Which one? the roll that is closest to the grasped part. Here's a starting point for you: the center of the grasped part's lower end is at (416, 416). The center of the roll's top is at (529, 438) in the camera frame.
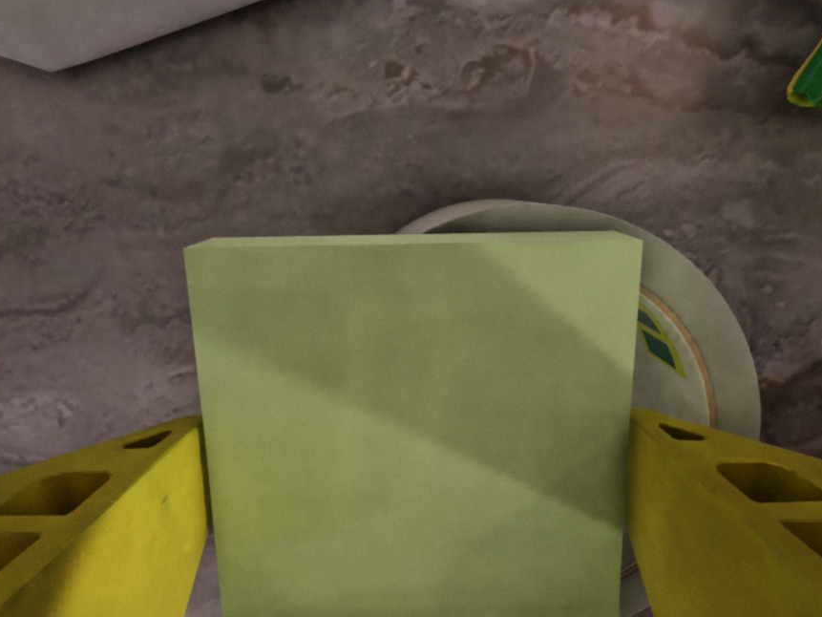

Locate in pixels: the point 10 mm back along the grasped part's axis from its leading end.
(416, 446)

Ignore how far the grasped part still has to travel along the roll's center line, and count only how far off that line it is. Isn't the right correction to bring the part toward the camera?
No

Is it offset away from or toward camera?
Toward

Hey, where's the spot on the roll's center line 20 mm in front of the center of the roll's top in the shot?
(558, 502)

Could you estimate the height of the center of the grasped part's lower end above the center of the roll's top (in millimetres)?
3.2 mm

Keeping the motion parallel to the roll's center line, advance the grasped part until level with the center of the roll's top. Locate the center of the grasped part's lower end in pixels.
(416, 409)

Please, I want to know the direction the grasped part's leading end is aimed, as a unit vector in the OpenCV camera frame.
[0.00, -0.19, 0.98]

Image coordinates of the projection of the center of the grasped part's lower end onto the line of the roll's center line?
(533, 446)

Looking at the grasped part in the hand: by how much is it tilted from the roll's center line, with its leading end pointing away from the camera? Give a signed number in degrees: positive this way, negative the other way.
-3

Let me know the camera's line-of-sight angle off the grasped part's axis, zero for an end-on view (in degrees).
31°

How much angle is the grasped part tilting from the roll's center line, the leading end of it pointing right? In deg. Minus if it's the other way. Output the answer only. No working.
1

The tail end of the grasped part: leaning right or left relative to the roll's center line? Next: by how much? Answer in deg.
left, 1°
